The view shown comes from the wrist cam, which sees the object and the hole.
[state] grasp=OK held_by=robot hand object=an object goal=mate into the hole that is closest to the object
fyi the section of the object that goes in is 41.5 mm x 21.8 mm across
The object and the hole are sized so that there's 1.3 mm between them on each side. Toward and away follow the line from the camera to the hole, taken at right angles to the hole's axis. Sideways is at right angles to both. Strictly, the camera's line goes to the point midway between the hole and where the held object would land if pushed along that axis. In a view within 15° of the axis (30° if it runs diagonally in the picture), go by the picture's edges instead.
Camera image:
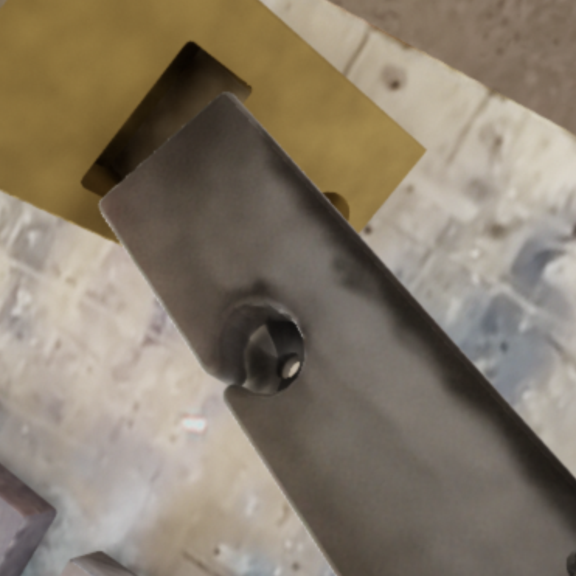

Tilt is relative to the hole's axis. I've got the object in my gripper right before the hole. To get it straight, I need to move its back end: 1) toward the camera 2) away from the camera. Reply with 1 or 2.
1
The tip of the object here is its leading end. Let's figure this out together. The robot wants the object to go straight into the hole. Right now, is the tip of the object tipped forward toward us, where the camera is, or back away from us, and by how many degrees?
Forward toward us, 2 degrees.
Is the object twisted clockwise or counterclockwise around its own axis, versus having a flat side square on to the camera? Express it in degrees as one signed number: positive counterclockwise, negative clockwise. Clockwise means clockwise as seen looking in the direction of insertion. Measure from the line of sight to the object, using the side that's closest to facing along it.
8
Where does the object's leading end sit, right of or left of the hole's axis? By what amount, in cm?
0.29 cm left
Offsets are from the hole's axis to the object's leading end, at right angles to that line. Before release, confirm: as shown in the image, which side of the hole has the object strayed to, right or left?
Left
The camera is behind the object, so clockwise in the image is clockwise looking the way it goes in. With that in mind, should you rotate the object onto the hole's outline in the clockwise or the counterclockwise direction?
Rotate it in the counterclockwise direction.
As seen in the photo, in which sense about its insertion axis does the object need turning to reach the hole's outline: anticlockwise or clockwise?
anticlockwise
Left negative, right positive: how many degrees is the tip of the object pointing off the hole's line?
3°
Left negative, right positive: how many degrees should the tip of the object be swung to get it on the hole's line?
-3°
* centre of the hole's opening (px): (168, 135)
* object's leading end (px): (182, 167)
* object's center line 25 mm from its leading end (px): (231, 230)
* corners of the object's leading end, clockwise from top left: (93, 202), (219, 86), (266, 136), (150, 242)
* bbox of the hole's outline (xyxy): [76, 38, 254, 221]
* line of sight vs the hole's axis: 39 deg
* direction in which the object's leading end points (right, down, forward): [-0.57, -0.64, 0.51]
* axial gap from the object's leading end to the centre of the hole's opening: 1.16 cm
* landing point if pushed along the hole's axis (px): (161, 144)
